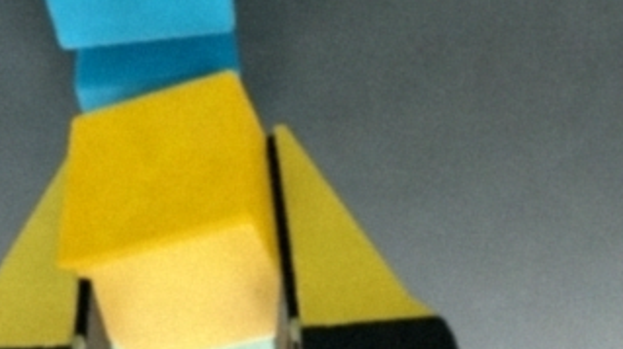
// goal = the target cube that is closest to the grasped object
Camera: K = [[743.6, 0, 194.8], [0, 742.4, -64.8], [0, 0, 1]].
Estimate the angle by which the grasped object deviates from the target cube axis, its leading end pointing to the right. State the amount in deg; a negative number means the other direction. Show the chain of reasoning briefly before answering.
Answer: Leading end at (181, 146)
20 mm back along its center line: (185, 243)
If it were straight, that would be at (187, 253)
The difference has a component of 1.5 px to the left
At about 6.24 px/mm, that's 1.5 / 6.24 = 0.2 mm
Its tail end leans asin(0.2 / 20) = 1° that way, so its leading end points to the right
=> +1

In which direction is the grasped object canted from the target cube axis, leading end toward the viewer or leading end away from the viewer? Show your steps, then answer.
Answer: If it were straight, the grasped object would be seen about 56° from end-on
It's seen about 48° from end-on
Its tail end leans 56 - 48 = 8° toward the viewer, so its leading end points away from the viewer
=> away

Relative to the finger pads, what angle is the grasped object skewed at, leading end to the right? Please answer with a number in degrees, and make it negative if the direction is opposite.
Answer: 0

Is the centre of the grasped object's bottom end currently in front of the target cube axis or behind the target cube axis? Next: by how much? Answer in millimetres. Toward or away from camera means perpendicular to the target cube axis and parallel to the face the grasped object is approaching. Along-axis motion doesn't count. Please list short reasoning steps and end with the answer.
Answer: Leading end at (181, 146), target cube at (166, 127)
Gap along the axis ≈ 7.3 mm
Pushed straight on, it lands at (180, 113)
Its miss has a component of 13.0 px toward the viewer
Scale that way ≈ 3.14 px/mm
Offset = 13.0 / 3.14 = 4.1 mm
=> in front, 4.1 mm

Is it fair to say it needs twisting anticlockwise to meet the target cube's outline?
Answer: No

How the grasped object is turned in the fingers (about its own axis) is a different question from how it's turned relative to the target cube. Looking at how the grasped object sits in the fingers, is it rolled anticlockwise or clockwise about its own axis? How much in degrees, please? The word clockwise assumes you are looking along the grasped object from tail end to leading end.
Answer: anticlockwise, 16°

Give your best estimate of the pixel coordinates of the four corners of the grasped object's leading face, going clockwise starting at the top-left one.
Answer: (71, 115), (233, 65), (284, 175), (137, 216)

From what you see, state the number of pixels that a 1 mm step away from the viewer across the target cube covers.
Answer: 3.1

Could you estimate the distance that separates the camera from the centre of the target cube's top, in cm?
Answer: 14.8 cm

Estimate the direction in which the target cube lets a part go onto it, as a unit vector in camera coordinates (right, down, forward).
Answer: [-0.06, -0.65, 0.76]

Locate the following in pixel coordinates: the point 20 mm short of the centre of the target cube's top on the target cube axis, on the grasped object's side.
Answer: (169, 224)

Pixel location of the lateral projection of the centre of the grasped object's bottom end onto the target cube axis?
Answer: (167, 160)
